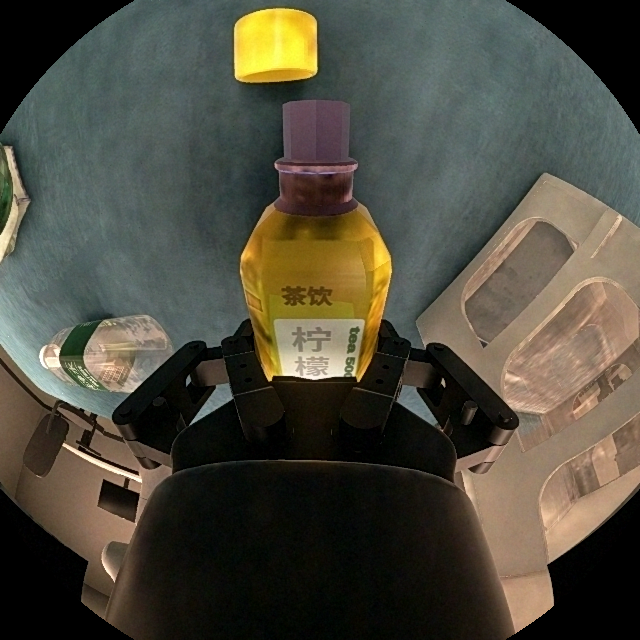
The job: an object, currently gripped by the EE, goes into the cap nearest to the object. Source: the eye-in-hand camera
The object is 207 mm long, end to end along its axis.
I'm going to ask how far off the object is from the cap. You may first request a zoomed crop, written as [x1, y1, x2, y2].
[210, 0, 490, 280]
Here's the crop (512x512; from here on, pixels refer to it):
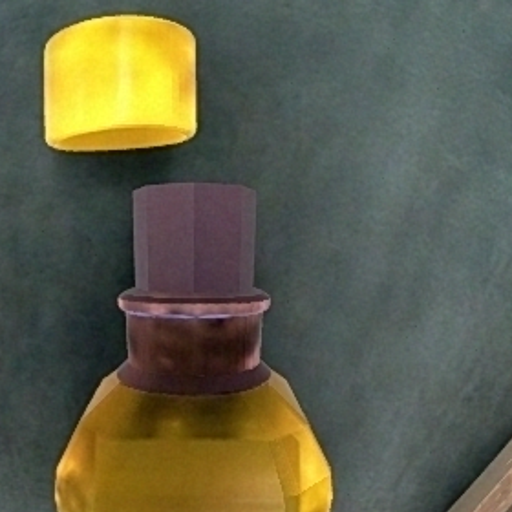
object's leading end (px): (194, 188)
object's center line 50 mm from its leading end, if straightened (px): (194, 404)
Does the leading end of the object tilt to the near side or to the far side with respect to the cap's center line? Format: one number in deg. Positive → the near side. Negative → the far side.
-1
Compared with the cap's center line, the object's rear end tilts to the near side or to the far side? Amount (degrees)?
near side, 1°
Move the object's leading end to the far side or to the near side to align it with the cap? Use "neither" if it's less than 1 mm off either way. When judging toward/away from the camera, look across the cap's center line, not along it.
far side
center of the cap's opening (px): (120, 139)
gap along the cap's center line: 12 mm
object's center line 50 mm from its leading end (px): (193, 405)
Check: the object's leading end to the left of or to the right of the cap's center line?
right
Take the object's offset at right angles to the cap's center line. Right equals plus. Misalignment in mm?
14 mm
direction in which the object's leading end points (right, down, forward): [0.01, -0.73, -0.69]
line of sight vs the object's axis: 85°
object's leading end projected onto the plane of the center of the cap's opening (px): (194, 135)
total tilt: 1°
